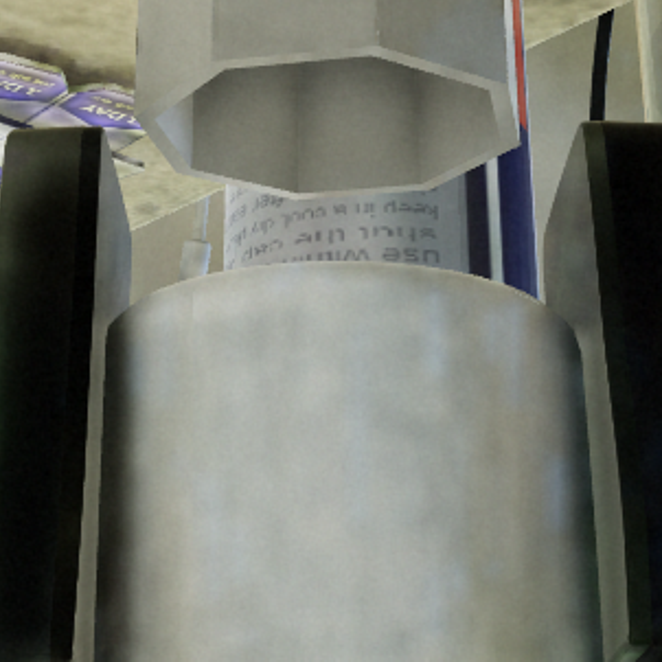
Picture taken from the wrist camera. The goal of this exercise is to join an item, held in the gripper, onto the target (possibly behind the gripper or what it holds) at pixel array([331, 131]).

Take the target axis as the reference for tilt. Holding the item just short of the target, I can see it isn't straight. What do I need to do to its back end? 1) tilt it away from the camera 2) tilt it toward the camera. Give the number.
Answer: 1
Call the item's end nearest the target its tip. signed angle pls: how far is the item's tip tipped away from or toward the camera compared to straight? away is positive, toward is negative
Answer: +4°
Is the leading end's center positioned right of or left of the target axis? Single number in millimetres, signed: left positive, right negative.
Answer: -0.4
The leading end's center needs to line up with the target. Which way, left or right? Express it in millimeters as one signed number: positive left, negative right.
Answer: 0.4
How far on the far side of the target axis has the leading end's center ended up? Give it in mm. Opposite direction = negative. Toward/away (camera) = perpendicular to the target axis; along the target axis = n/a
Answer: 2.2
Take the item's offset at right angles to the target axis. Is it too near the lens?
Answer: No
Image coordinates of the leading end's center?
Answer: [339, 336]
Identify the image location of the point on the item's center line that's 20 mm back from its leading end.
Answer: [341, 611]
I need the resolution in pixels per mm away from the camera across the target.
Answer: 5.1
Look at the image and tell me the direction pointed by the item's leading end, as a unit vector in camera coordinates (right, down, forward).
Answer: [0.00, -0.91, 0.42]
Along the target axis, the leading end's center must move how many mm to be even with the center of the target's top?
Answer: 15.7 mm
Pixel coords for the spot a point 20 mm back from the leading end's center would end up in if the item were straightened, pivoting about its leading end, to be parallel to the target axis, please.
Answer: [343, 614]
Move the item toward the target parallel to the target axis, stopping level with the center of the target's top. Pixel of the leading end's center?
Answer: [336, 142]
